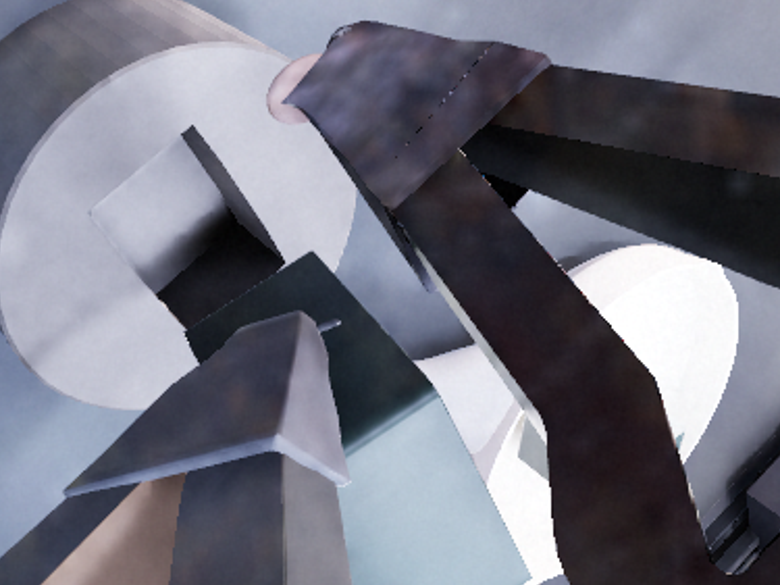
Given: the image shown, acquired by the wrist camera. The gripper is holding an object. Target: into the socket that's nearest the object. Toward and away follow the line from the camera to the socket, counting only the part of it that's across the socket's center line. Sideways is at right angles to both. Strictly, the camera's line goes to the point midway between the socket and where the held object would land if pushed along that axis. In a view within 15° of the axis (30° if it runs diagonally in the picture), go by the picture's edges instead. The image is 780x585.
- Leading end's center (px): [299, 376]
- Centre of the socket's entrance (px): [195, 240]
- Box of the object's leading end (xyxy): [179, 245, 403, 493]
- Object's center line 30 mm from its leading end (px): [388, 507]
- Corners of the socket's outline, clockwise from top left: [85, 214], [195, 122], [288, 261], [196, 343]
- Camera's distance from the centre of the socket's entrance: 16.6 cm
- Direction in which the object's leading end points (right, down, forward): [-0.35, -0.36, 0.86]
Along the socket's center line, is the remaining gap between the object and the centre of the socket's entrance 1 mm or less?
No
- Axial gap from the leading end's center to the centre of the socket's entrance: 37 mm
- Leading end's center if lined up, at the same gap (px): [315, 351]
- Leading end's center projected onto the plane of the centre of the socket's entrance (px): [183, 261]
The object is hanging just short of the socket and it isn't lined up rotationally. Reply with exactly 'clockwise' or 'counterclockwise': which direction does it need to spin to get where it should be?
counterclockwise
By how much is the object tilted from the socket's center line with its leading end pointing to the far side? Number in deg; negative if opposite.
+12
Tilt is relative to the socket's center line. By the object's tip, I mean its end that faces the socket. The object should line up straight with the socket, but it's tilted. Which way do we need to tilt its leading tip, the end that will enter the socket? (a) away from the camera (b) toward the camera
b
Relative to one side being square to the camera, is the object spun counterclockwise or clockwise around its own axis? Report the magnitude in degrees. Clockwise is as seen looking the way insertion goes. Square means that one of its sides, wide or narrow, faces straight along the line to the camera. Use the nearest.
Clockwise, 2 degrees
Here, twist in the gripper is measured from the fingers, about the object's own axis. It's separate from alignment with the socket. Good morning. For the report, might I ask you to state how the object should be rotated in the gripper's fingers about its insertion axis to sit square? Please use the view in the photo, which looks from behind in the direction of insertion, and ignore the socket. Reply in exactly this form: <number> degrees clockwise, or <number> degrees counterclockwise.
7 degrees counterclockwise
